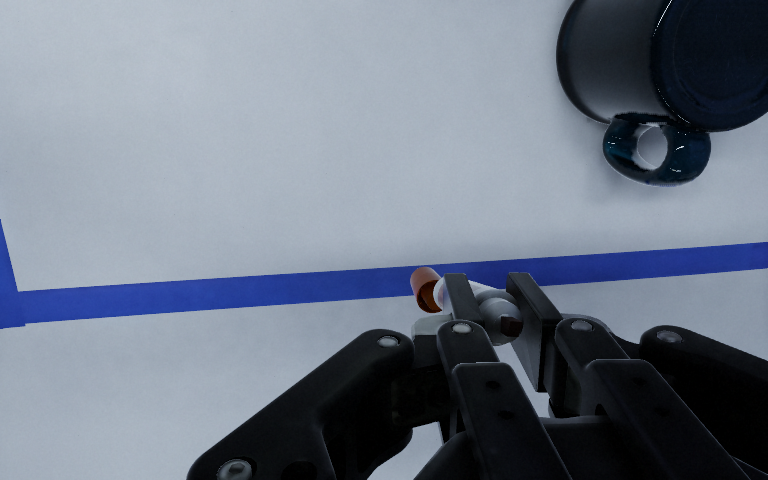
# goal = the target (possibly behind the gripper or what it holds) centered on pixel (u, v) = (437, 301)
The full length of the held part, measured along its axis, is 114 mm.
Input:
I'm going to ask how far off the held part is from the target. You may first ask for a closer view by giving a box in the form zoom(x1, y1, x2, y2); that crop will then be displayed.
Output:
zoom(380, 240, 480, 340)
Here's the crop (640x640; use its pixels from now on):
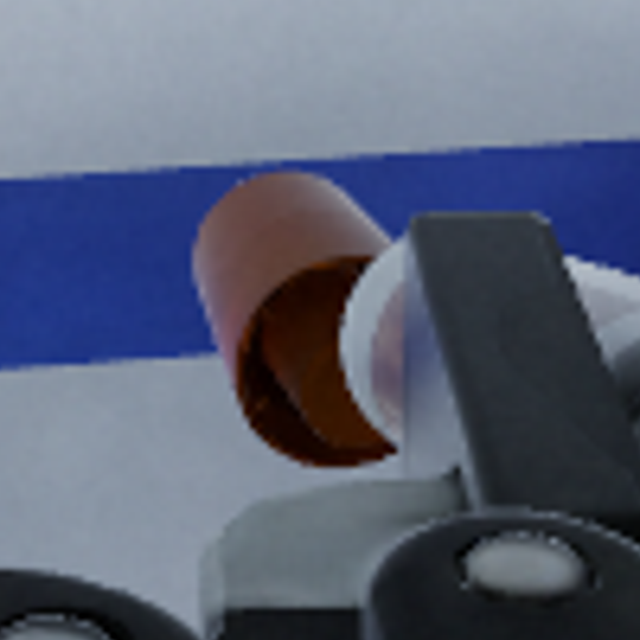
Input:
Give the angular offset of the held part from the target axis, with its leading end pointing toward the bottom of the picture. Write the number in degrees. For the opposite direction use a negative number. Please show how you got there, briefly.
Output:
Leading end at (457, 343)
10 mm back along its center line: (477, 354)
If it were straight, that would be at (496, 400)
The difference has a component of 43.0 px toward the top of the picture
At about 12.72 px/mm, that's 43.0 / 12.72 = 3.4 mm
Its tail end leans asin(3.4 / 10) = 20° that way, so its leading end points toward the bottom of the picture
So: 20
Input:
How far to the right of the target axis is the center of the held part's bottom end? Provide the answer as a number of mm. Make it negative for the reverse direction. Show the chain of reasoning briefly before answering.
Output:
Leading end at (457, 343), target at (365, 393)
Gap along the axis ≈ 4.7 mm
Pushed straight on, it lands at (440, 317)
Its miss has a component of 71.6 px to the right
Scale that way ≈ 12.75 px/mm
Offset = 71.6 / 12.75 = 5.6 mm
So: 5.6
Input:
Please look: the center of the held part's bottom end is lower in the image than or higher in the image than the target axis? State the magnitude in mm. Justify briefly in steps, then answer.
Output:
Leading end at (457, 343), target at (365, 393)
Gap along the axis ≈ 4.7 mm
Pushed straight on, it lands at (440, 317)
Its miss has a component of 70.8 px toward the top of the picture
Scale that way ≈ 11.99 px/mm
Offset = 70.8 / 11.99 = 5.9 mm
So: higher, 5.9 mm
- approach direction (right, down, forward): [-0.16, -0.31, 0.94]
